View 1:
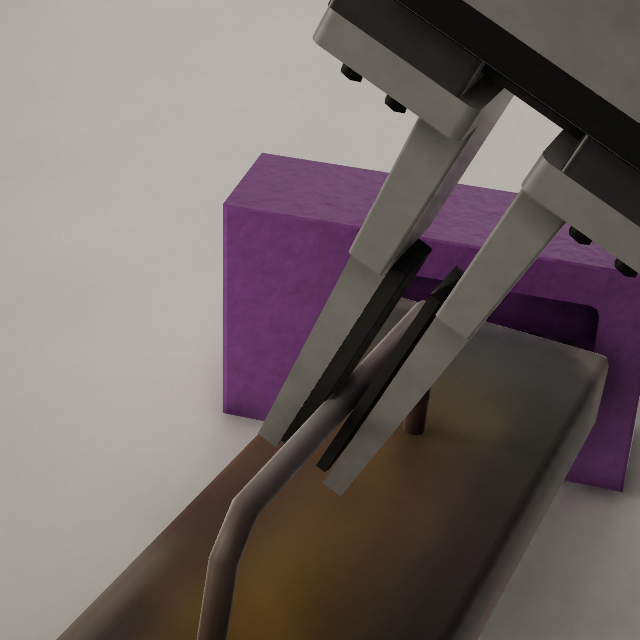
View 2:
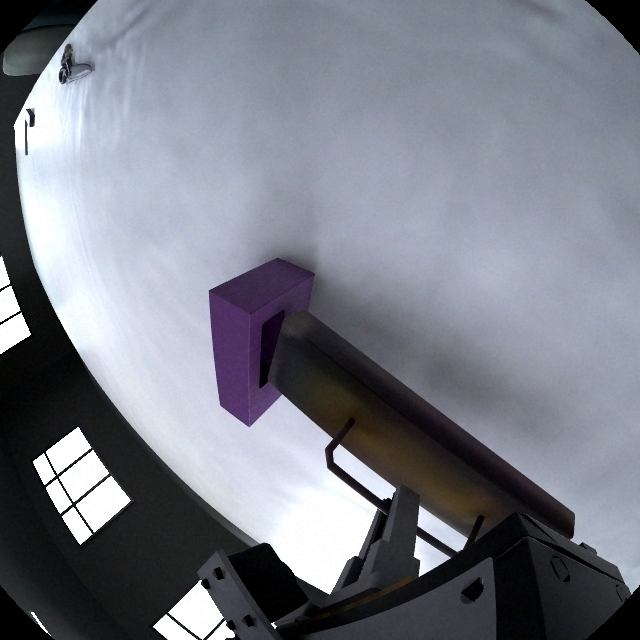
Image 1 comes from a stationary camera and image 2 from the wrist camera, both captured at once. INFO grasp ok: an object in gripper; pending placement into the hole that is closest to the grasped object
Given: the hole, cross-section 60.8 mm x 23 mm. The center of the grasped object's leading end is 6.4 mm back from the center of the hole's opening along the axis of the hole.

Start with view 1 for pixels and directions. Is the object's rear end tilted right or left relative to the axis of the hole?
left

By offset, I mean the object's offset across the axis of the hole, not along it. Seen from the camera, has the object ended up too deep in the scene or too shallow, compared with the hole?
Too deep

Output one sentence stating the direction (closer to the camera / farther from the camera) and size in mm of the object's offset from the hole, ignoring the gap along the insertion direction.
The object is 3.4 mm farther from the camera.

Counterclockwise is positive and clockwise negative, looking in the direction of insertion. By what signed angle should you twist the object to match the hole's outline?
+3°

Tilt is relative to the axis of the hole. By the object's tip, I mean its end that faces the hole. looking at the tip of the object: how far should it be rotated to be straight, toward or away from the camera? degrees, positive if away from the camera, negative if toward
-6°

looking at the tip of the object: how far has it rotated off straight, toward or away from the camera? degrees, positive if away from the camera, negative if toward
+6°
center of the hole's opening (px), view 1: [477, 325]
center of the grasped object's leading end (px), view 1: [493, 357]
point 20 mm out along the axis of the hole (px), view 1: [461, 365]
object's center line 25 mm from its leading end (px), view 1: [464, 396]
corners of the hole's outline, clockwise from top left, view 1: [365, 266], [600, 307], [588, 383], [361, 342]
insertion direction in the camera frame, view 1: [0.28, -0.50, 0.82]
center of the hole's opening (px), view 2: [271, 351]
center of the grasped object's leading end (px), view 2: [283, 346]
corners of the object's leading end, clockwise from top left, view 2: [282, 318], [304, 307], [284, 367], [265, 379]
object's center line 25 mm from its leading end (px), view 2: [311, 369]
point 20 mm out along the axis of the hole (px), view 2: [295, 366]
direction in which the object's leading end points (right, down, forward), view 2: [-0.75, -0.56, 0.35]
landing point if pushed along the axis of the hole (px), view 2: [275, 341]
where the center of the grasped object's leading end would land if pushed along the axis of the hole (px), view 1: [498, 344]
